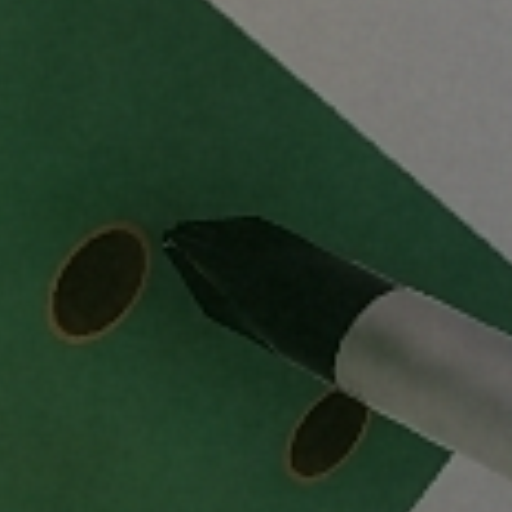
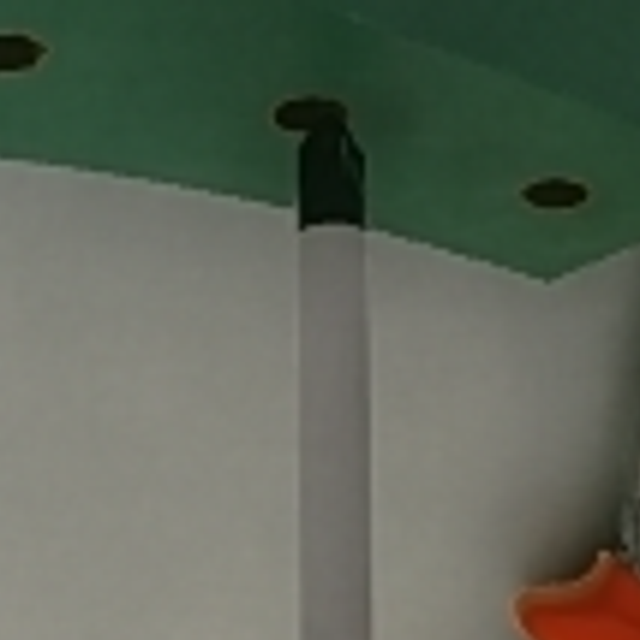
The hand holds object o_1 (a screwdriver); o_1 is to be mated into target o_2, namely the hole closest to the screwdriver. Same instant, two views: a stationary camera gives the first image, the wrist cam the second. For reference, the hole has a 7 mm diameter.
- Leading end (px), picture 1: (173, 237)
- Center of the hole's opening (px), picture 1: (99, 283)
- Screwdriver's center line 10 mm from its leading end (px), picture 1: (311, 307)
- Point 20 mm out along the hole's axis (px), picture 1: (376, 433)
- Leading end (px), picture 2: (330, 117)
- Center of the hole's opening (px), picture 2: (310, 115)
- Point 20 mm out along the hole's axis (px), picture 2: (312, 278)
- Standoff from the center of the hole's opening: 3.0 mm
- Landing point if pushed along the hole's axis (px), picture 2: (330, 94)
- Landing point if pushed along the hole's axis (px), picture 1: (136, 218)
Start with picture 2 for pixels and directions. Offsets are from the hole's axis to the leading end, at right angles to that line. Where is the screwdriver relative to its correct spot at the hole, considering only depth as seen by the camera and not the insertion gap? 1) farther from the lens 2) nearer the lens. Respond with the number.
2
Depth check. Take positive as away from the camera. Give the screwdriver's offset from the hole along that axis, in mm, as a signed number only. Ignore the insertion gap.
-4.0
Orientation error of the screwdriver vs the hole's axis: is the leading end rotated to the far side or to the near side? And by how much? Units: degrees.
1° to the near side
